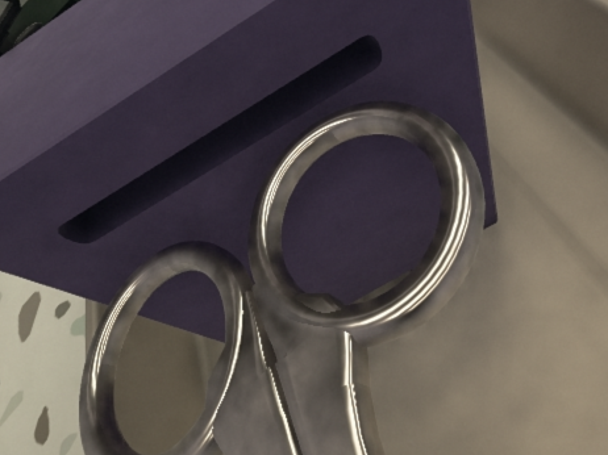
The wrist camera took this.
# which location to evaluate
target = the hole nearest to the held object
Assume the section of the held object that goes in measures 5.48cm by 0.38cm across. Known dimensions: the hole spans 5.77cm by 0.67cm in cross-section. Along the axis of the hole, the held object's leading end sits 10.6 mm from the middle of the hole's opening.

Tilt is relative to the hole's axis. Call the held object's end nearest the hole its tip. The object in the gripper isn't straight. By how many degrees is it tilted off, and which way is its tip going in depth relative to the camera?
8°, tip away from the camera
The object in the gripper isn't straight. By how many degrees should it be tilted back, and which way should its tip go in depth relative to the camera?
8°, tip toward the camera
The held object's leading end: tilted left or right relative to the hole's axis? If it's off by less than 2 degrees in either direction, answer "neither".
neither
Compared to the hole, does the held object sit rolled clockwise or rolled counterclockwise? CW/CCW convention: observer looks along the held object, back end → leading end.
counterclockwise
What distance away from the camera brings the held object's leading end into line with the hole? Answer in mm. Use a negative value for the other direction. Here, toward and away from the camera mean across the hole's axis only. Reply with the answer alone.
0
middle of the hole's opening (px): (216, 148)
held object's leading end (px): (227, 200)
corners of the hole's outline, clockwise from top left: (50, 231), (373, 29), (386, 62), (85, 247)
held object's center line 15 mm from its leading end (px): (256, 288)
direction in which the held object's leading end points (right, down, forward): [-0.35, -0.61, 0.71]
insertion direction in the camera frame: [-0.33, -0.71, 0.62]
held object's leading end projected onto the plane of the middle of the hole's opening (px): (212, 148)
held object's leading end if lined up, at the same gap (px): (231, 200)
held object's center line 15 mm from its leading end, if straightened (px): (255, 298)
